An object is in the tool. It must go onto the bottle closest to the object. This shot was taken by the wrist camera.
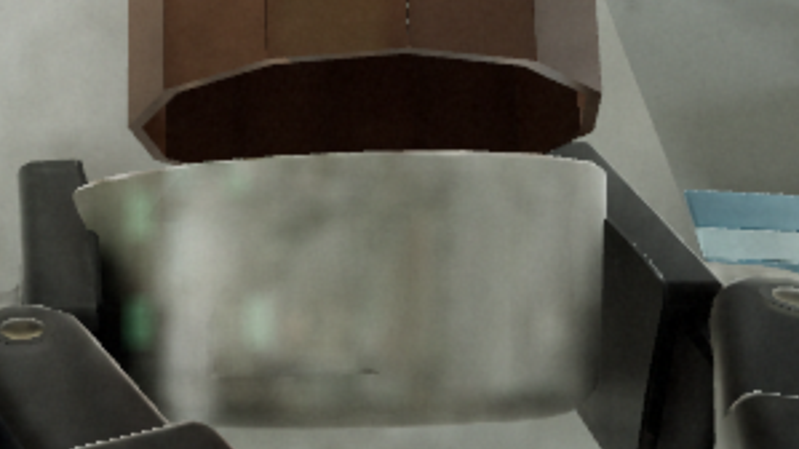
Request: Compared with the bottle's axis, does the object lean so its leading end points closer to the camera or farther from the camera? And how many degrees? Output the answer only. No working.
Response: 8° closer
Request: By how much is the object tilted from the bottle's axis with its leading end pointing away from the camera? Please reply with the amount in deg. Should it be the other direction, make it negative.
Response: -8
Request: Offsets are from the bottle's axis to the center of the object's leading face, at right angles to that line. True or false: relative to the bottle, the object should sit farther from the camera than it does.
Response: False
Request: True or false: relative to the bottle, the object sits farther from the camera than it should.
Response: True
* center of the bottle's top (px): [358, 130]
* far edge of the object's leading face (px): [333, 208]
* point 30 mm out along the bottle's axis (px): [367, 421]
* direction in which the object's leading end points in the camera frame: [-0.02, -1.00, 0.06]
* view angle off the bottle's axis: 74°
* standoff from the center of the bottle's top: 5.1 mm
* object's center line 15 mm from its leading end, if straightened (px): [334, 327]
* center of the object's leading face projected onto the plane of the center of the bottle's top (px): [329, 138]
